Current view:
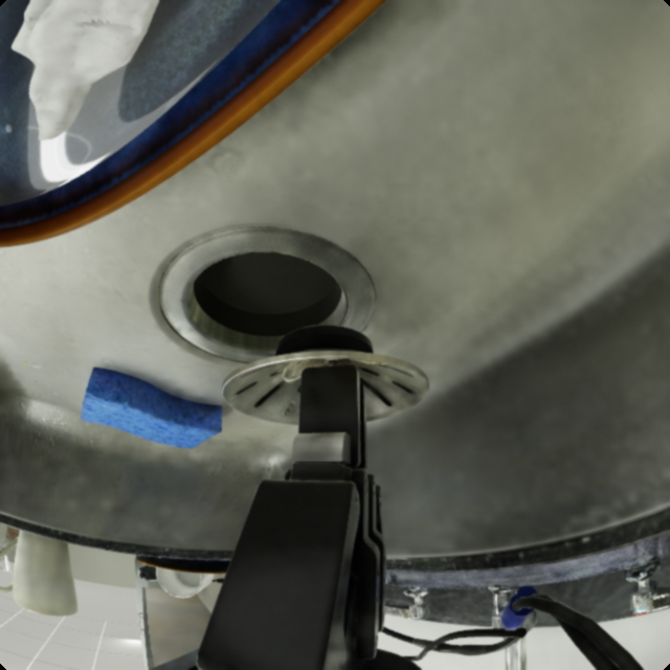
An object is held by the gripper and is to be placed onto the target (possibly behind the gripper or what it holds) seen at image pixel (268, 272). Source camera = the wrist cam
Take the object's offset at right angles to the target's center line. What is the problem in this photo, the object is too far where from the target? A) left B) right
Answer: B
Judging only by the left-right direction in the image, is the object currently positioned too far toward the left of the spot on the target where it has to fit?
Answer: No
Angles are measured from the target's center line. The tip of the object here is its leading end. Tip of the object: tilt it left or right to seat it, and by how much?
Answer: Left by 2°
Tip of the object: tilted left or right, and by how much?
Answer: Right by 2°
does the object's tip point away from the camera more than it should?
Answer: no
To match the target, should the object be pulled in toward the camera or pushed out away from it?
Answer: Pushed out
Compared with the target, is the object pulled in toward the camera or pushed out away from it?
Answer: Pulled in
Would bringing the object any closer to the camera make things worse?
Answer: Yes
